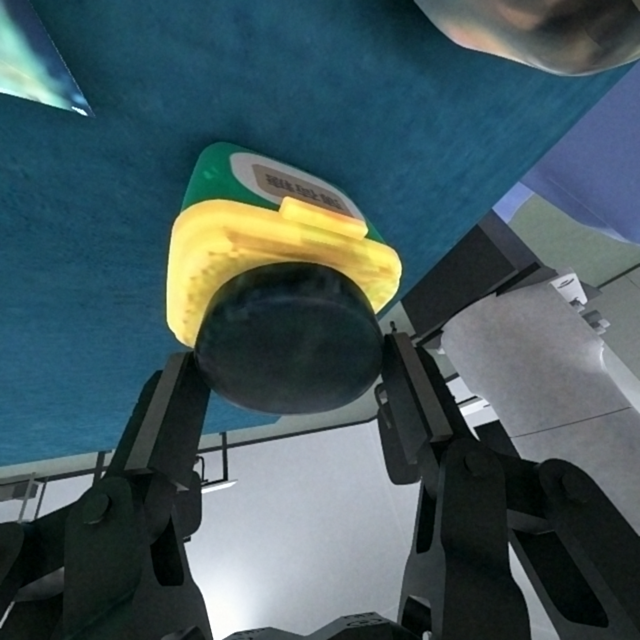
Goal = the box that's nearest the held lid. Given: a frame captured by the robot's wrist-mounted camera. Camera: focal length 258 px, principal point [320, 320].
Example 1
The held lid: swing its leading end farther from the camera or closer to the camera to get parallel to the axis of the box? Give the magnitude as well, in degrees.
15.5° closer
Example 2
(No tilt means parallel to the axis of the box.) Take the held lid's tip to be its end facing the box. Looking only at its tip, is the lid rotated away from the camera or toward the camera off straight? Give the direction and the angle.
Away from the camera, 15.5°
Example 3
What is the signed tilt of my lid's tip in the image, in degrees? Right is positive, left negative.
7.0°
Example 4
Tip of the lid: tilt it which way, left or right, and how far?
7.0° to the left
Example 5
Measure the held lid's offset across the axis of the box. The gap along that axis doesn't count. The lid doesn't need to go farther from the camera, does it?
Yes, it does.
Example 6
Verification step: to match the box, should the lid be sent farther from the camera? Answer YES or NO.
YES
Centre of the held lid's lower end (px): [295, 339]
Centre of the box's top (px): [291, 315]
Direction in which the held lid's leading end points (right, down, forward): [-0.10, -0.68, 0.73]
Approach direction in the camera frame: [-0.23, -0.83, 0.51]
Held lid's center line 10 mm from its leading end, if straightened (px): [300, 363]
